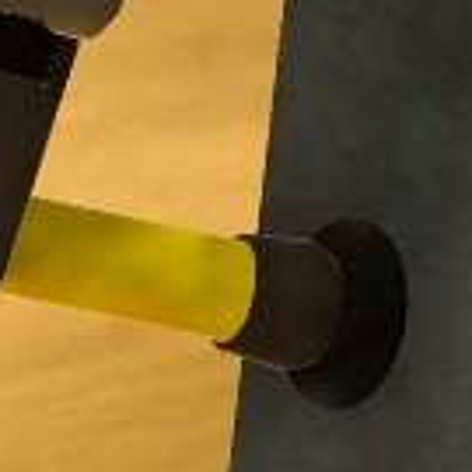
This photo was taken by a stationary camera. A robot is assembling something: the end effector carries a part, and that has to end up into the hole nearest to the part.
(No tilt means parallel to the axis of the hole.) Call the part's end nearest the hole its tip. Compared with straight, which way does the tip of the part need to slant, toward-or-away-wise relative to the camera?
Away from the camera
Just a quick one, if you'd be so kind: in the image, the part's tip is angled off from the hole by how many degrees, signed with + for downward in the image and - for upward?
+2.9°
